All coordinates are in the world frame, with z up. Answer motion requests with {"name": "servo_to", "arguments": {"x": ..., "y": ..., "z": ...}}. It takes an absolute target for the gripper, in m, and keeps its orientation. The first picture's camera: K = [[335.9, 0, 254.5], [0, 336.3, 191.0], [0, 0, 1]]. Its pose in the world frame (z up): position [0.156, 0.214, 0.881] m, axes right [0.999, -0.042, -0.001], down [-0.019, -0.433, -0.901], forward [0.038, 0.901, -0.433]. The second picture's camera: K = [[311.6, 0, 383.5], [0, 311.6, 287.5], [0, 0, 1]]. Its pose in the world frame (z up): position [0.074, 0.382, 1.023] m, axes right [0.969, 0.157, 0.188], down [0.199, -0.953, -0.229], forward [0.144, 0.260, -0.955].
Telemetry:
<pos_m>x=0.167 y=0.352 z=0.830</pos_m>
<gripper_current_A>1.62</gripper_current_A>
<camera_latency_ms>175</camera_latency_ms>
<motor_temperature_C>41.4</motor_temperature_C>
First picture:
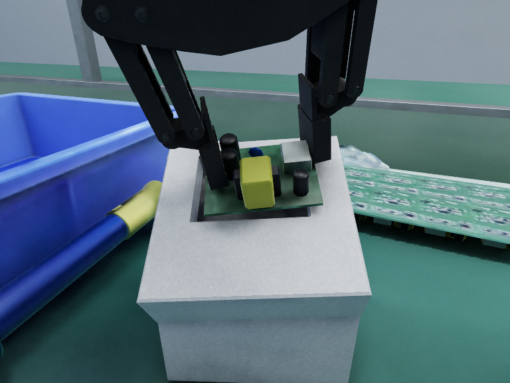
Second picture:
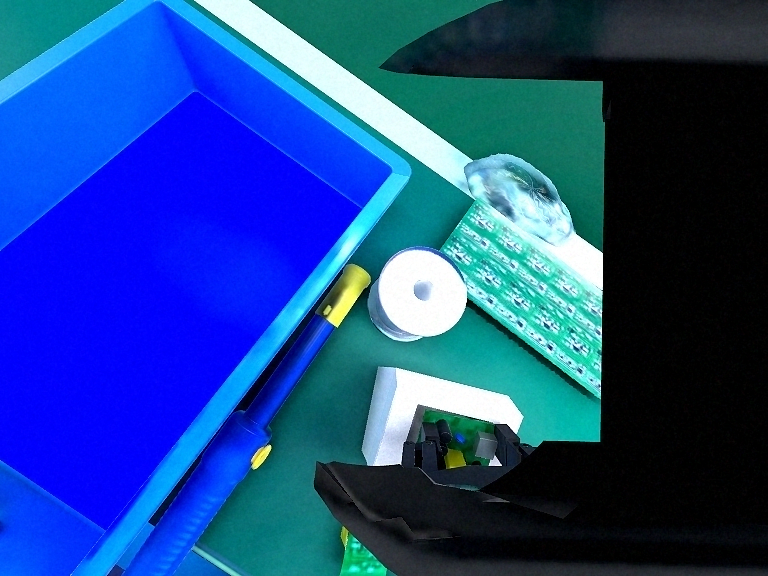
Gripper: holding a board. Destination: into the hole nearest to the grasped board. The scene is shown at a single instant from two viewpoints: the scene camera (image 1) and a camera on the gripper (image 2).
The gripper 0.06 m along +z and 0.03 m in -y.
{"name": "servo_to", "arguments": {"x": 0.167, "y": 0.322, "z": 0.890}}
